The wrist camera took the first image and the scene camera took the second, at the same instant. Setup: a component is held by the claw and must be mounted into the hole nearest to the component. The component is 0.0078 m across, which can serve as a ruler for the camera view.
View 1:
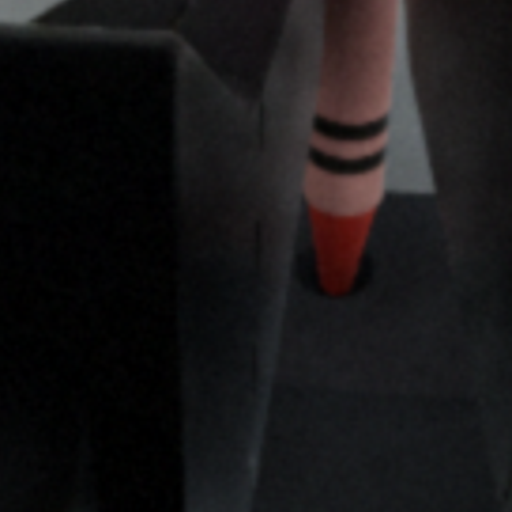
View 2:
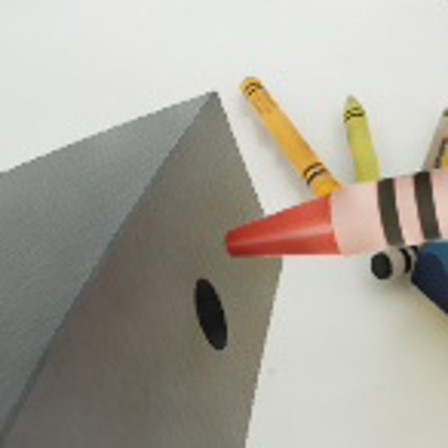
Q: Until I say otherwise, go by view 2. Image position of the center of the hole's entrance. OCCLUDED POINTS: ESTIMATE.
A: (211, 313)
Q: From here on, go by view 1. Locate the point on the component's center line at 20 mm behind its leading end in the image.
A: (346, 138)
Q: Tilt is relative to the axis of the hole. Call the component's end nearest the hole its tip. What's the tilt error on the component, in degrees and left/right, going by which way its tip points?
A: 2° left
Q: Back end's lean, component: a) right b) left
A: a
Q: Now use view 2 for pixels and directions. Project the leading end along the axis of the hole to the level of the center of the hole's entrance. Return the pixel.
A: (181, 259)
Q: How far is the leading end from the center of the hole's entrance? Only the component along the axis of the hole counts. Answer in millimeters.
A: 6.2 mm
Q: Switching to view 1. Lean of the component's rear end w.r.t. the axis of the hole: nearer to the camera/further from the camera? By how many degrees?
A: 5° further
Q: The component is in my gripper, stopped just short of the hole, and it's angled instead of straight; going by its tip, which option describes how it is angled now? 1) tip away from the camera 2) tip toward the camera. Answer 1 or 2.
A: 2
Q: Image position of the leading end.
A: (335, 287)
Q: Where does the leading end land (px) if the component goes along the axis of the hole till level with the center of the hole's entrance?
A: (334, 323)
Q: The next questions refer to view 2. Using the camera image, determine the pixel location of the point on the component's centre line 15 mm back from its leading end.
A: (353, 219)
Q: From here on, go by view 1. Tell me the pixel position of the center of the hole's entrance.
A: (334, 268)
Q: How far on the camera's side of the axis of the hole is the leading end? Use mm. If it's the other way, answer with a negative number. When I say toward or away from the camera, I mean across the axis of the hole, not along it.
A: 8.5
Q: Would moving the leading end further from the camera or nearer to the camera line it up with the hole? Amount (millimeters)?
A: 8.5 mm further
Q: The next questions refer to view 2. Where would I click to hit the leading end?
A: (228, 244)
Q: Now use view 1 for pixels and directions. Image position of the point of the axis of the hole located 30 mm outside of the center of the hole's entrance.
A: (339, 64)
